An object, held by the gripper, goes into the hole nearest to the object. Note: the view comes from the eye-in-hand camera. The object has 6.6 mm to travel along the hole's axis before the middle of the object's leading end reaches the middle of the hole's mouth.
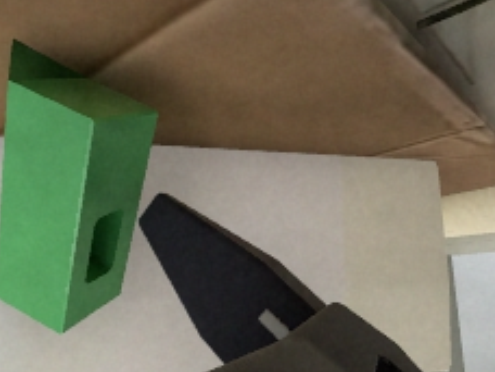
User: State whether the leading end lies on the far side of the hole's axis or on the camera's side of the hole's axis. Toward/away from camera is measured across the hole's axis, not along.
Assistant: Camera's side
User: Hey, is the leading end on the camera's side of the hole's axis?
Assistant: Yes
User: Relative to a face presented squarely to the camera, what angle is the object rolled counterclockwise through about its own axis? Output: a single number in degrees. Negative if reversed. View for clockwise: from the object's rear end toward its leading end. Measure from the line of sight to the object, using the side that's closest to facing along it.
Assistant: +24
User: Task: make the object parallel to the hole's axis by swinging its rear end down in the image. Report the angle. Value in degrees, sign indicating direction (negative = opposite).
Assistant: -17
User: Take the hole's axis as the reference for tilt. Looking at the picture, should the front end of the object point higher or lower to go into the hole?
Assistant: lower
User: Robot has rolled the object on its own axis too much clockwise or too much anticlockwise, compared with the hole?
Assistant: clockwise
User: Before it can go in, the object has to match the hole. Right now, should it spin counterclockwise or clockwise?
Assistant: counterclockwise
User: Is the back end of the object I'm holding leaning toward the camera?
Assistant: Yes.
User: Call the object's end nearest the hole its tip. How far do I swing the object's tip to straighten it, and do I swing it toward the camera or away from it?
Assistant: 2°, toward the camera
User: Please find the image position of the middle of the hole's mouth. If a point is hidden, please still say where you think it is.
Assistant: [104, 246]
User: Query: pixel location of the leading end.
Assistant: [150, 206]
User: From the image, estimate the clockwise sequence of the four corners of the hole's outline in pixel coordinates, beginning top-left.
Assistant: [95, 219], [124, 207], [112, 269], [84, 286]
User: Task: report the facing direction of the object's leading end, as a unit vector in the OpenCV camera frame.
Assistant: [-0.72, -0.65, 0.26]
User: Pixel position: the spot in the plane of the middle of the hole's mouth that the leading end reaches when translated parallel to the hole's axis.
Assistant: [122, 192]
